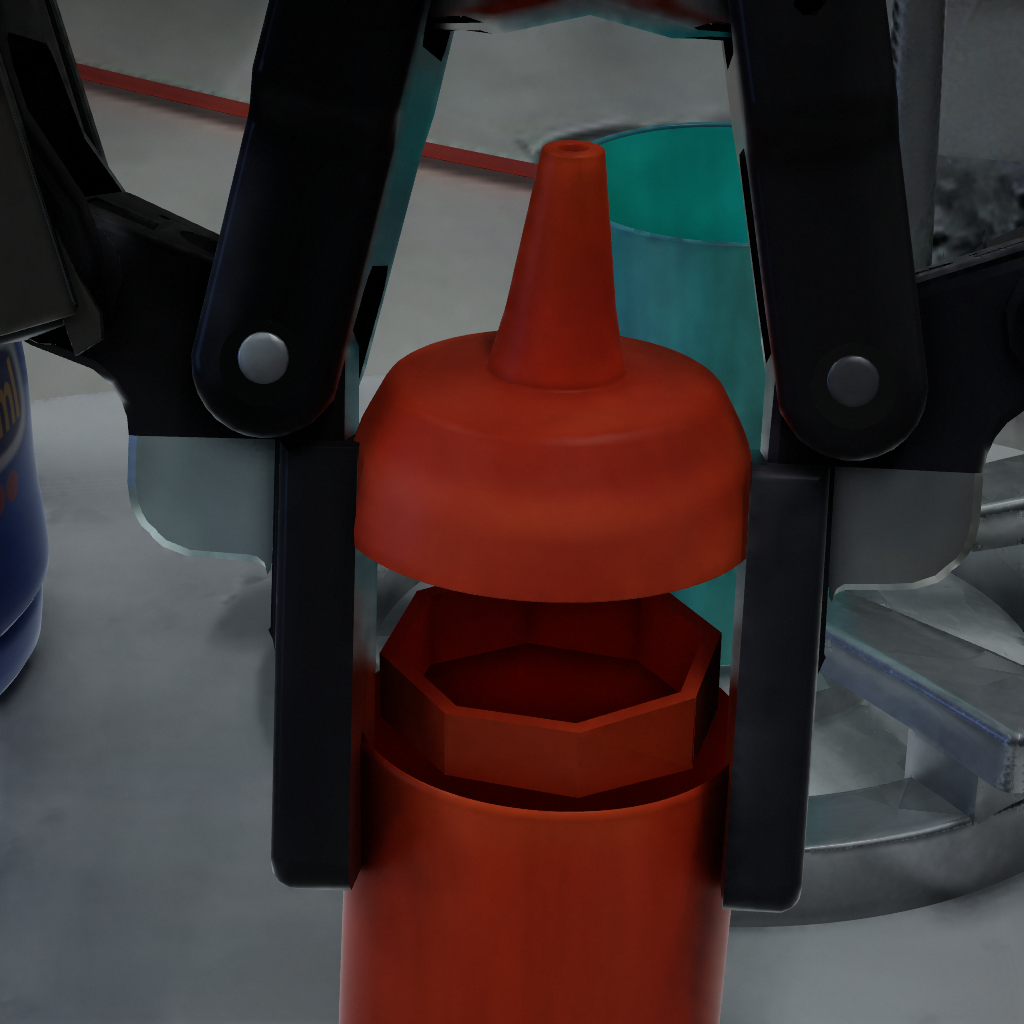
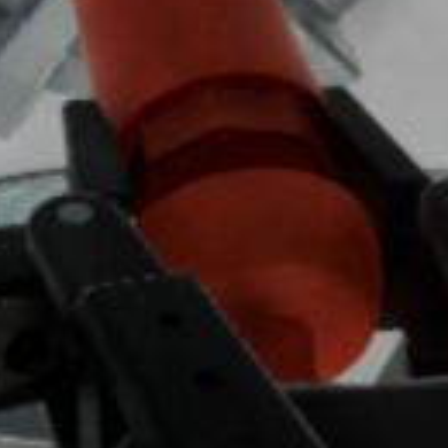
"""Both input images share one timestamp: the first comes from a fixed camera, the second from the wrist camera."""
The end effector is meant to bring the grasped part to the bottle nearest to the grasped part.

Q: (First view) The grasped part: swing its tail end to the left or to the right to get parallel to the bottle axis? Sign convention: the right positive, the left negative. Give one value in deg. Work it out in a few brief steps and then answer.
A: Leading end at [549, 523]
30 mm back along its center line: [557, 177]
If it were straight, that would be at [555, 187]
The difference has a component of 1.0 px to the right
At about 12.56 px/mm, that's 1.0 / 12.56 = 0.1 mm
Its tail end leans asin(0.1 / 30) = 0° that way
Answer: 0
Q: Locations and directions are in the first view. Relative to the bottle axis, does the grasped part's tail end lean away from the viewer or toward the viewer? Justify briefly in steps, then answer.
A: Leading end at [549, 523]
30 mm back along its center line: [557, 177]
If it were straight, that would be at [555, 187]
The difference has a component of 11.4 px away from the viewer
At about 4.47 px/mm, that's 11.4 / 4.47 = 2.6 mm
Its tail end leans asin(2.6 / 30) = 5° that way, so its leading end points toward the viewer
Answer: Away
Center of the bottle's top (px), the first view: [553, 642]
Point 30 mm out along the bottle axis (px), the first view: [560, 321]
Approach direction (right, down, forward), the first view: [-0.01, 0.89, 0.46]
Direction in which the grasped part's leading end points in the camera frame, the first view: [-0.02, 0.92, 0.38]
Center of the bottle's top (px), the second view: [230, 196]
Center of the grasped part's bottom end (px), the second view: [242, 262]
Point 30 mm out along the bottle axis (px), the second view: [276, 384]
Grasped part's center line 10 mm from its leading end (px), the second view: [258, 321]
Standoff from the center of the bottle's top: 11.6 mm
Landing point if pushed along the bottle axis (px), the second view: [227, 196]
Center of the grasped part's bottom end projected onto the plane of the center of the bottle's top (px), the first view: [546, 643]
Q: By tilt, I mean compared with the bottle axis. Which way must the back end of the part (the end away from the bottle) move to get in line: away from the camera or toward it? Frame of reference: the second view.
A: Away from the camera
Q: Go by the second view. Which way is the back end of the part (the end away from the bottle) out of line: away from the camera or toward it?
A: Toward it
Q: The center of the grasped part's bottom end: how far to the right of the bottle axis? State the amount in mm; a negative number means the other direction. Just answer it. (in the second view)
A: -0.6
